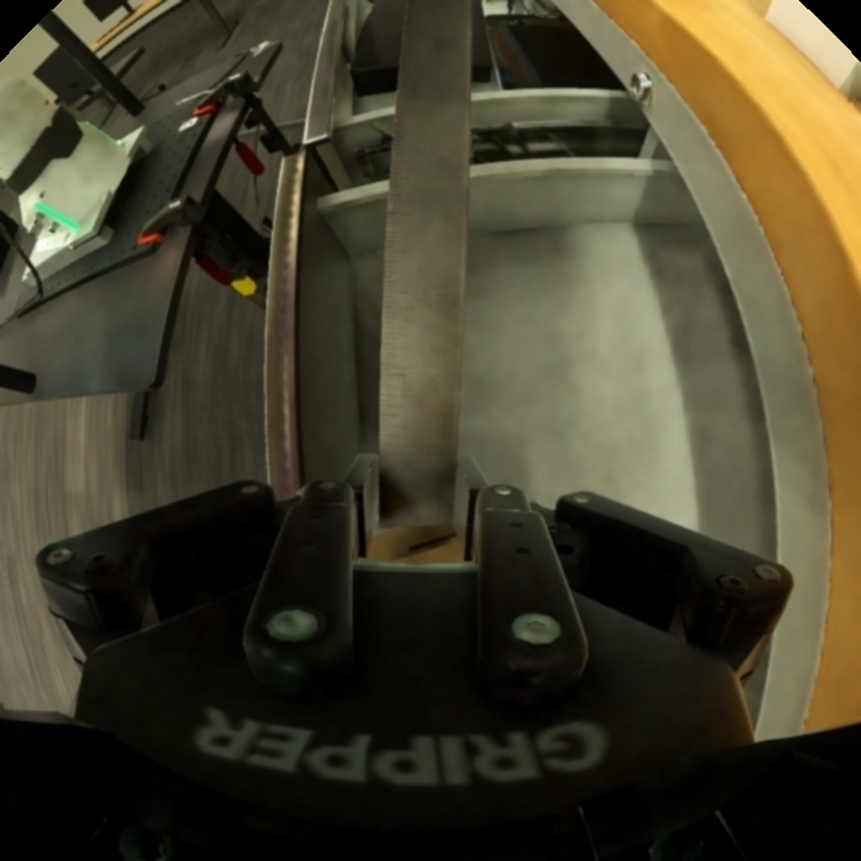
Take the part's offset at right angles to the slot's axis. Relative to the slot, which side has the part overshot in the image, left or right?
Left

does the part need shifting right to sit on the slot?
yes

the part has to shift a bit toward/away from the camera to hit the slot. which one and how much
away, 2.7 mm

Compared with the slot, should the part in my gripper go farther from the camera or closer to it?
It should go farther from the camera.

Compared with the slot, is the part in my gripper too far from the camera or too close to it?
It's too close to the camera.

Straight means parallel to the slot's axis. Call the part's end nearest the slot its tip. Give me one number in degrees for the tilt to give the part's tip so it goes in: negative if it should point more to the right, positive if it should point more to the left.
-15.3°
